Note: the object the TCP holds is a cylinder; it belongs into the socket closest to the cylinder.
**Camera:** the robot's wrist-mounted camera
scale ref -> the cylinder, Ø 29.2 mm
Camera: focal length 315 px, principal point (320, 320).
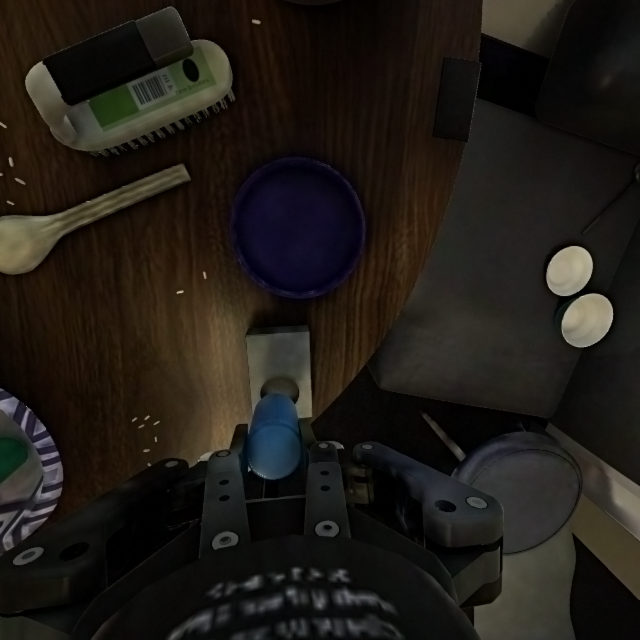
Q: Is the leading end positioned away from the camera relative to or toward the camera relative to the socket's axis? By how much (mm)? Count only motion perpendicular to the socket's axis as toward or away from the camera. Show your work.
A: Leading end at (275, 413), socket at (279, 393)
Gap along the axis ≈ 25.7 mm
Pushed straight in, it lands at (276, 396)
Its miss has a component of 2.8 px away from the camera
Scale that way ≈ 1.19 px/mm
Offset = 2.8 / 1.19 = 2.4 mm
Answer: away, 2.4 mm

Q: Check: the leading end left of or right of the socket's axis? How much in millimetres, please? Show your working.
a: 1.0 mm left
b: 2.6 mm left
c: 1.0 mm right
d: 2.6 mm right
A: Leading end at (275, 413), socket at (279, 393)
Gap along the axis ≈ 25.7 mm
Pushed straight in, it lands at (276, 396)
Its miss has a component of 3.4 px left
Scale that way ≈ 1.31 px/mm
Offset = 3.4 / 1.31 = 2.6 mm
Answer: b

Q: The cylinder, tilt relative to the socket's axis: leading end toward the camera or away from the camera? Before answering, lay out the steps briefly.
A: If it were straight, the cylinder would be seen about 30° from end-on
It's seen about 18° from end-on
Its rear end leans 30 - 18 = 12° toward the camera, so its leading end points away from the camera
Answer: away
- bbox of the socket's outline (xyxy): [260, 375, 299, 411]
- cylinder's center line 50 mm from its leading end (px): (274, 443)
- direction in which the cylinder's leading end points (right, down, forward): [-0.13, -0.02, 0.99]
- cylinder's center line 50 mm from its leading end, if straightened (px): (273, 462)
